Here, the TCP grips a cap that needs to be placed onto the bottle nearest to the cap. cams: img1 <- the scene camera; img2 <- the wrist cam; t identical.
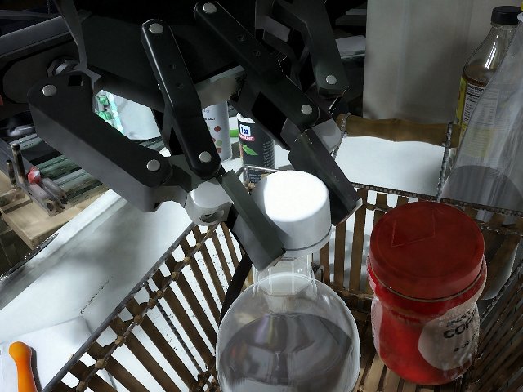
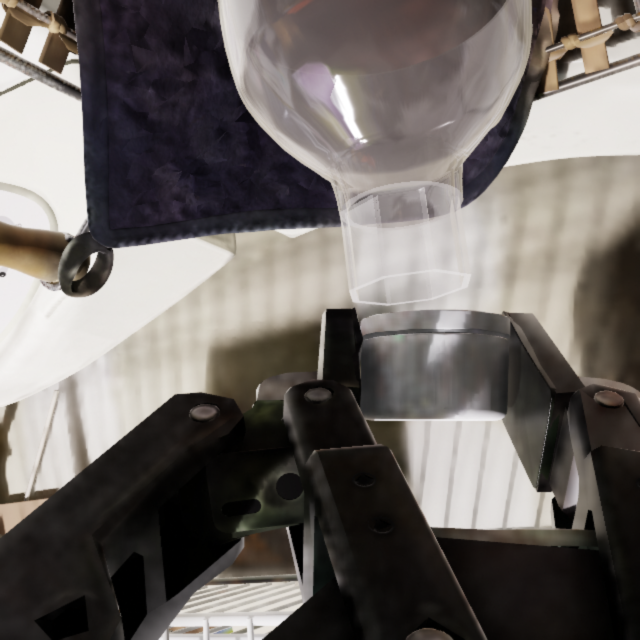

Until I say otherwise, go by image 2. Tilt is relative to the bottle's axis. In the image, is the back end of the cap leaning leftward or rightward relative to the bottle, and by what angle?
Leftward, 6.6°
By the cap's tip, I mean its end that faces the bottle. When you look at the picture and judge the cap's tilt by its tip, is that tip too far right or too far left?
The tip is too far right.
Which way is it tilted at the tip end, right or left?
right
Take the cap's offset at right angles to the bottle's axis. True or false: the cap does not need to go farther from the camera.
True
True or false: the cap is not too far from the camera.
False
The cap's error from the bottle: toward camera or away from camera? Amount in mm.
Away from camera, 2.9 mm.
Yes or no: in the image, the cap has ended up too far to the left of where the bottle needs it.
No
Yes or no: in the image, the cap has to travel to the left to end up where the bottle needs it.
Yes
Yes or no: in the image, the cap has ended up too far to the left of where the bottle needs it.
No
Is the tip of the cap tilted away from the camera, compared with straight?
No
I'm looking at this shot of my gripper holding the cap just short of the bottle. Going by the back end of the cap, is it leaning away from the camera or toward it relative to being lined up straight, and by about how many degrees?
Away from the camera, 4.0°
